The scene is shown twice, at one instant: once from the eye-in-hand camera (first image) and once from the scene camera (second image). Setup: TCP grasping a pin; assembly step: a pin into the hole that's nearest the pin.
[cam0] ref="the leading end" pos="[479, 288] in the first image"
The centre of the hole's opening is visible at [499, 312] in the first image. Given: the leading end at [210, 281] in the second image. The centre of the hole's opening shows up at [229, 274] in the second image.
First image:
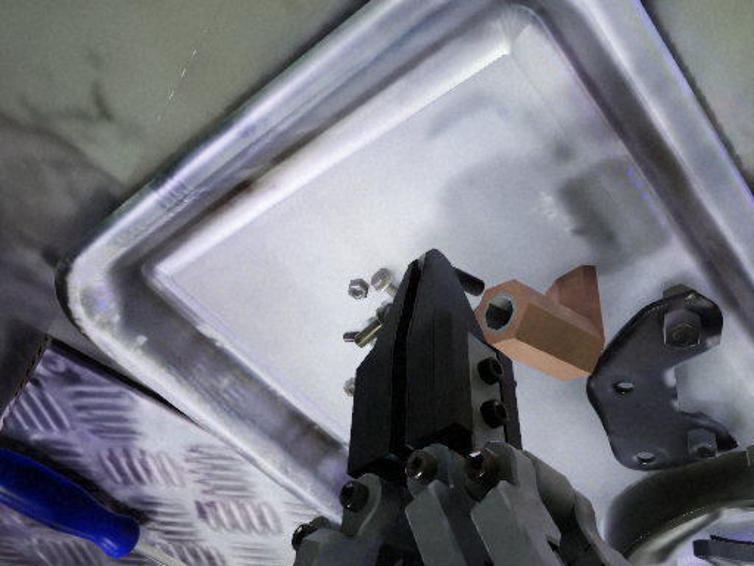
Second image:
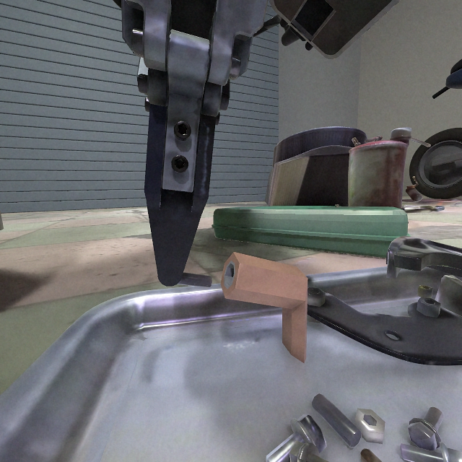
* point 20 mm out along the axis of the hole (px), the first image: [446, 287]
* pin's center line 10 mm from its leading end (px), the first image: [451, 275]
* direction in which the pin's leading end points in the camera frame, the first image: [0.80, 0.35, 0.50]
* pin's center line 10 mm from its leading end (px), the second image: [187, 279]
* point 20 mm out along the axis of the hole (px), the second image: [183, 265]
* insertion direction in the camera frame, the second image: [0.91, 0.25, 0.34]
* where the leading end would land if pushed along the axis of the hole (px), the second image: [225, 284]
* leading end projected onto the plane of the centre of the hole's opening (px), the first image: [496, 297]

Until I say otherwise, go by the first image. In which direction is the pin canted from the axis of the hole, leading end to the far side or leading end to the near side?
near side

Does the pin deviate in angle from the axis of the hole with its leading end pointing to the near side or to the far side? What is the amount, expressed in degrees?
4° to the near side

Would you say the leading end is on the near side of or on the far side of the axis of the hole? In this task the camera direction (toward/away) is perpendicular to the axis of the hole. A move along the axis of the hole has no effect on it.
far side

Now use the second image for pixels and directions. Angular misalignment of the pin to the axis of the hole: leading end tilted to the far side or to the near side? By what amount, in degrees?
2° to the far side

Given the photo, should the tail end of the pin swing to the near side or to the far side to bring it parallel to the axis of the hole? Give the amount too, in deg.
2° to the far side
